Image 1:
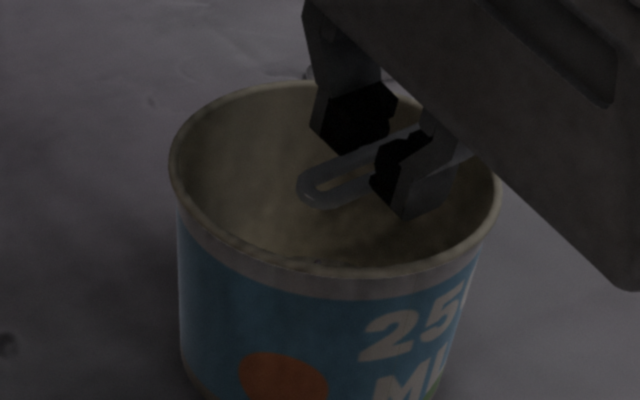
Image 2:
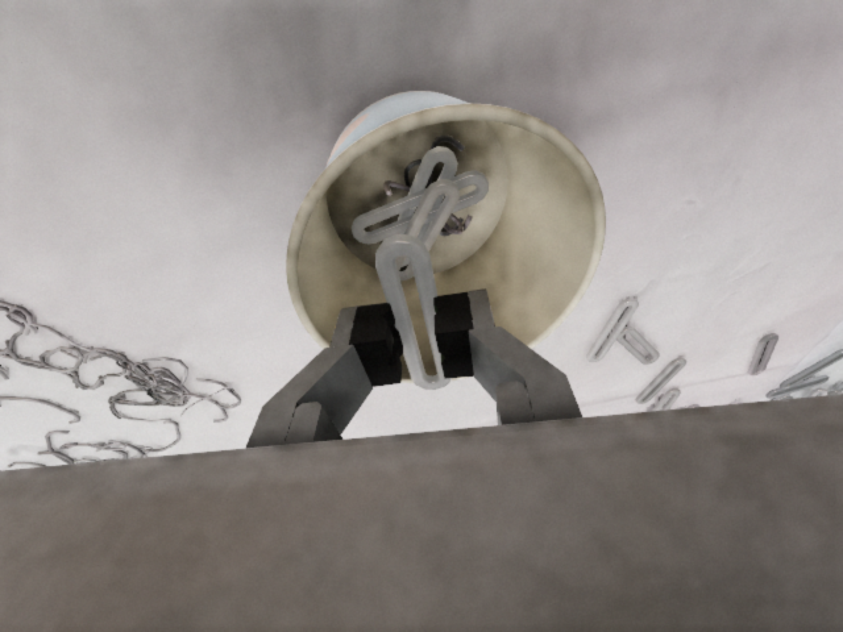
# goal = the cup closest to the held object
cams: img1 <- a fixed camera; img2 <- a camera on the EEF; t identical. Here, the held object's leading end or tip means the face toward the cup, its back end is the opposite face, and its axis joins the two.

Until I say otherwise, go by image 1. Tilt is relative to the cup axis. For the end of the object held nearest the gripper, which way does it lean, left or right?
right
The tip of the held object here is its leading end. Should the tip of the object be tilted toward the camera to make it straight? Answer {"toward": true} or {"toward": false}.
{"toward": true}
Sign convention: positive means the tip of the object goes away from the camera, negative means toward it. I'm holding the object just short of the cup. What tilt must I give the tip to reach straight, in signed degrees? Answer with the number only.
-8
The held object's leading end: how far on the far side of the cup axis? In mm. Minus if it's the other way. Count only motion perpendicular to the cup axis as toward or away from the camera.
-4.8
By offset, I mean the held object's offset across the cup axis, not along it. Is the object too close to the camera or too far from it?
Too close
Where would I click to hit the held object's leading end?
[382, 166]
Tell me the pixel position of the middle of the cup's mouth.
[336, 167]
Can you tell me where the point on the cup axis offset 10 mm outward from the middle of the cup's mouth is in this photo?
[340, 138]
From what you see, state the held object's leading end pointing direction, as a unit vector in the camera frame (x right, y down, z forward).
[-0.18, 0.70, 0.69]
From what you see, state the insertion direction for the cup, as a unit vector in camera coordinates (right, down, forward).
[-0.11, 0.81, 0.58]
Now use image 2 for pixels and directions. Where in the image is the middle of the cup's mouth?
[452, 286]
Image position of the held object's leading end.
[419, 321]
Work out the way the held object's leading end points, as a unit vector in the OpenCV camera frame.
[0.01, -0.66, 0.75]
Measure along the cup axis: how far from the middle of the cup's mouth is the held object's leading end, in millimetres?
5.9 mm
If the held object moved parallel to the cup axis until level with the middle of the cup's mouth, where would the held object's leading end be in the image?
[416, 309]
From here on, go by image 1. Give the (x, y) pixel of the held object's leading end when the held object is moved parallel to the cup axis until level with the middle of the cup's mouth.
[380, 183]
